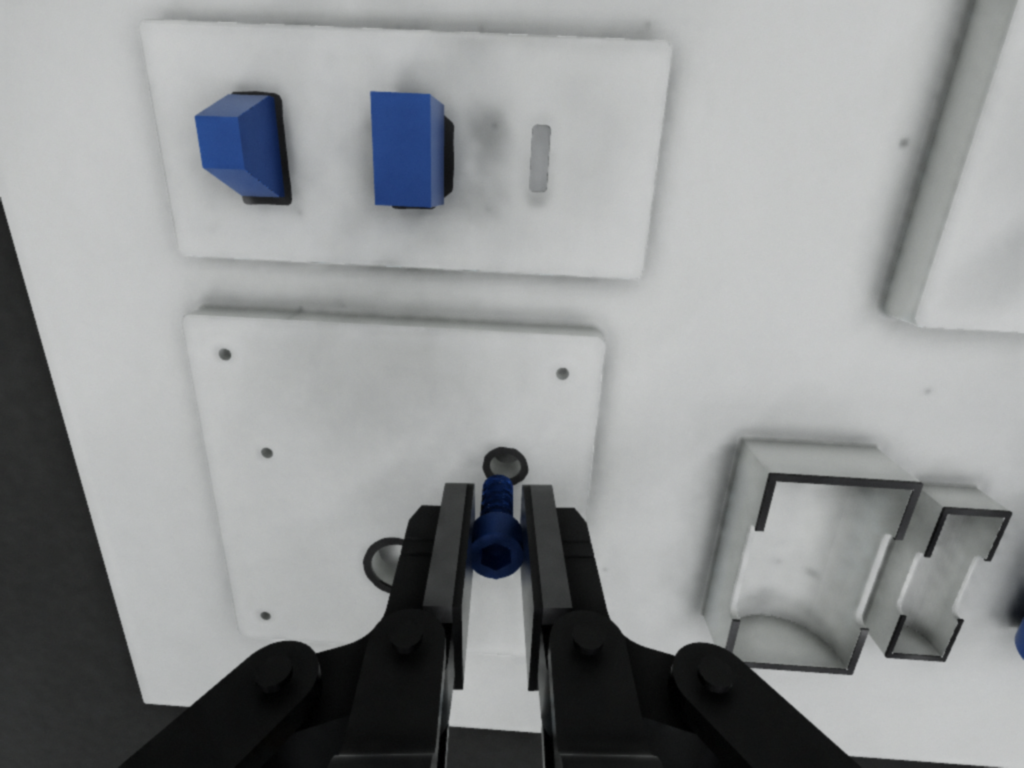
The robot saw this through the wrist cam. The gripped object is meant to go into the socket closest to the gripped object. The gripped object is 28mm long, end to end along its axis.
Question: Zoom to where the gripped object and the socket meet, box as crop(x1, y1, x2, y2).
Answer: crop(400, 420, 570, 590)
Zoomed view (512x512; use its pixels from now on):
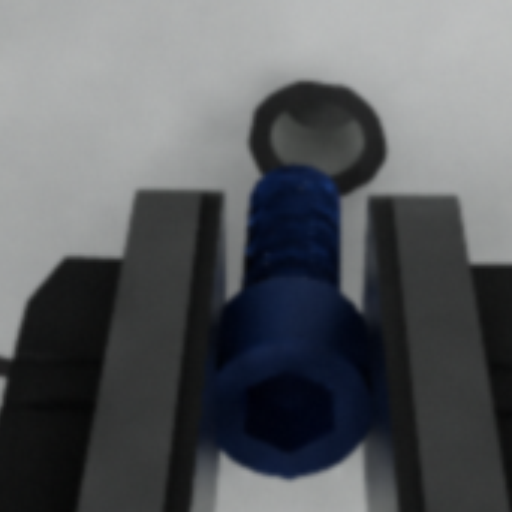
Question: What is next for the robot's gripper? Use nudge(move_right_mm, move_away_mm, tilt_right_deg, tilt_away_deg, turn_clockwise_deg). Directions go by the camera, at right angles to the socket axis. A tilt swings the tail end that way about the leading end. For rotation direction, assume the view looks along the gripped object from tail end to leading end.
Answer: nudge(1.4, -1.7, -4, -1, 0)
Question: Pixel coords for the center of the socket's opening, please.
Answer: (317, 141)
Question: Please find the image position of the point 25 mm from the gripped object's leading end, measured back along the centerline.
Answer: (291, 383)
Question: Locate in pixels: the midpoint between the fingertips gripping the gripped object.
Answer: (294, 346)
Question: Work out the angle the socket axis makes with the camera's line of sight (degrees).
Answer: 30°
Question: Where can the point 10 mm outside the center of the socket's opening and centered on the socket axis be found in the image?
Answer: (310, 198)
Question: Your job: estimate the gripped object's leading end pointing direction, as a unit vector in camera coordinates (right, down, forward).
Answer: [-0.02, -0.38, 0.93]
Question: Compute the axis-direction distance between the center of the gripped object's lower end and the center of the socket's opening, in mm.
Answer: 7.7 mm
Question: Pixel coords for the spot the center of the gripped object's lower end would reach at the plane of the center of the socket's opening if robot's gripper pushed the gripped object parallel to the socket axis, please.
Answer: (300, 155)
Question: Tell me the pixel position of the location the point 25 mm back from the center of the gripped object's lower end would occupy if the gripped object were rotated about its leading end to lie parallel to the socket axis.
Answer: (272, 377)
